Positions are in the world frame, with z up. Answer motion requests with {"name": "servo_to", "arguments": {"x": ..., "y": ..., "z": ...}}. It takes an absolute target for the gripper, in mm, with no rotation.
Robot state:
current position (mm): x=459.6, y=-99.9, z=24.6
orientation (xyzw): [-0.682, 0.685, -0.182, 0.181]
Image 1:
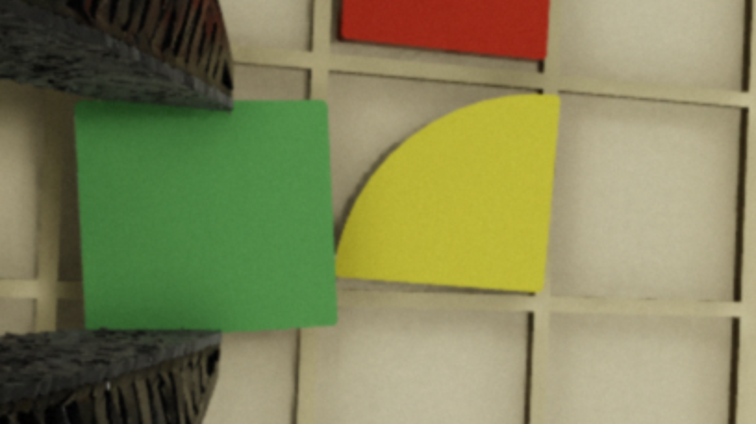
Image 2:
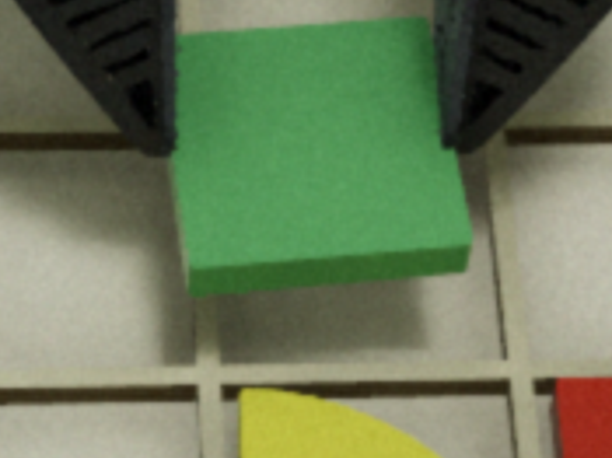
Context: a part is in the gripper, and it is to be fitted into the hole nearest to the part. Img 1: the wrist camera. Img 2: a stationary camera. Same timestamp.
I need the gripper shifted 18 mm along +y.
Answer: {"name": "servo_to", "arguments": {"x": 459.6, "y": -81.9, "z": 24.6}}
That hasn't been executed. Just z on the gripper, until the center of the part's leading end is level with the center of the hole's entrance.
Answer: {"name": "servo_to", "arguments": {"x": 459.6, "y": -99.9, "z": 9.7}}
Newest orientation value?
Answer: [-0.682, 0.685, -0.182, 0.181]
